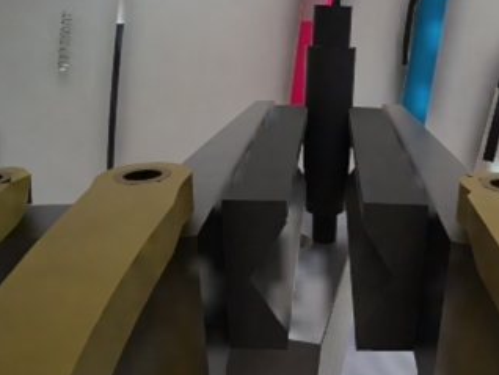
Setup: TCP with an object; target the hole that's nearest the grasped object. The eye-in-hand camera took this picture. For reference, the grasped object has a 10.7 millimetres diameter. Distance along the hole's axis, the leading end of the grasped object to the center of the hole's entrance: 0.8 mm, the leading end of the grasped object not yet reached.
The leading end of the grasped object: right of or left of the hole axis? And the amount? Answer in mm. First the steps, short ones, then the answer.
Leading end at (324, 239), hole at (285, 239)
Gap along the axis ≈ 0.8 mm
Pushed straight in, it lands at (323, 242)
Its miss has a component of 38.1 px right
Scale that way ≈ 4.22 px/mm
Offset = 38.1 / 4.22 = 9.0 mm
=> Right, 9.0 mm
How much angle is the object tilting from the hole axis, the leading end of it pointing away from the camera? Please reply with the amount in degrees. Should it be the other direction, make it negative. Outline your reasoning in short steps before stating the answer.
If it were straight, the object would be seen about 69° from end-on
It's seen about 68° from end-on
Its rear end leans 69 - 68 = 1° toward the camera, so its leading end points away from the camera
=> 1
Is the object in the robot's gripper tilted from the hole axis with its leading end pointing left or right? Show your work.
Leading end at (324, 239)
50 mm back along its center line: (332, 23)
If it were straight, that would be at (351, 25)
The difference has a component of 19.2 px left
At about 4.69 px/mm, that's 19.2 / 4.69 = 4.1 mm
Its rear end leans asin(4.1 / 50) = 5° that way, so its leading end points right
=> Right
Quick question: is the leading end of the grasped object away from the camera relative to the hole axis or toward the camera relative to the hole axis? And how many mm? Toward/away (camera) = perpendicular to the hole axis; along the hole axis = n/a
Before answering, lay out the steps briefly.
Leading end at (324, 239), hole at (285, 239)
Gap along the axis ≈ 0.8 mm
Pushed straight in, it lands at (323, 242)
Its miss has a component of 0.6 px away from the camera
Scale that way ≈ 1.57 px/mm
Offset = 0.6 / 1.57 = 0.4 mm
=> Away, 0.4 mm
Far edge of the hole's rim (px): (287, 230)
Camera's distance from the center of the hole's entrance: 13.9 cm
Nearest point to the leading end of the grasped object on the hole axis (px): (286, 236)
